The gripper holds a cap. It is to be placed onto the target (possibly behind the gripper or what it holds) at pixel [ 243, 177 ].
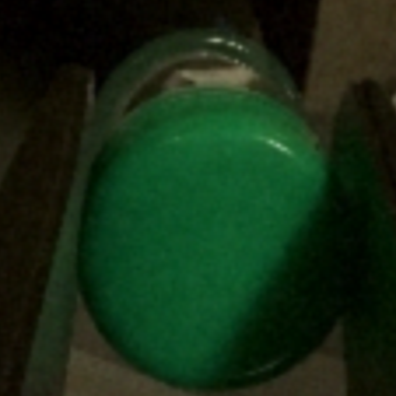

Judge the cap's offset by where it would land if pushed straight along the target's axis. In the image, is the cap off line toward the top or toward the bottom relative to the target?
Toward the bottom
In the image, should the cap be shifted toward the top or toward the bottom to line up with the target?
Toward the top
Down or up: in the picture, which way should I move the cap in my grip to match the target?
up
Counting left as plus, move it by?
-5 mm
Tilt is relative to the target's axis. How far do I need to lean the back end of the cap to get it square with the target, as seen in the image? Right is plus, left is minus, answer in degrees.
14°
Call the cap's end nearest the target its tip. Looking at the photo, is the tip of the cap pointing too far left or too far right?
It's pointing too far right.
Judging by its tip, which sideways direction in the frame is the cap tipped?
Right
